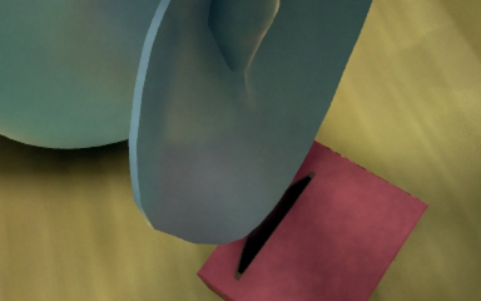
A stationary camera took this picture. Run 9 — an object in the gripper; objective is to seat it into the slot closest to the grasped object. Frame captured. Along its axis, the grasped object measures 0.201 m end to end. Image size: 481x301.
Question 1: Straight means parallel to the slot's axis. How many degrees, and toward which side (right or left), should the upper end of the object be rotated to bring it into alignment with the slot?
3° to the right
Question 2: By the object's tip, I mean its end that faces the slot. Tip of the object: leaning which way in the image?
Right
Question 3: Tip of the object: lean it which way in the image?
Left
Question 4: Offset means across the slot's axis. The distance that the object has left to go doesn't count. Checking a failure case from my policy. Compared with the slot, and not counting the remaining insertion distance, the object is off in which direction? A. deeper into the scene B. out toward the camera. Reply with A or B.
A
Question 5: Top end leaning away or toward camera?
away
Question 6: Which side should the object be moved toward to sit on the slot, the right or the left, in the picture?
left
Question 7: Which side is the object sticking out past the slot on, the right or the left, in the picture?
right
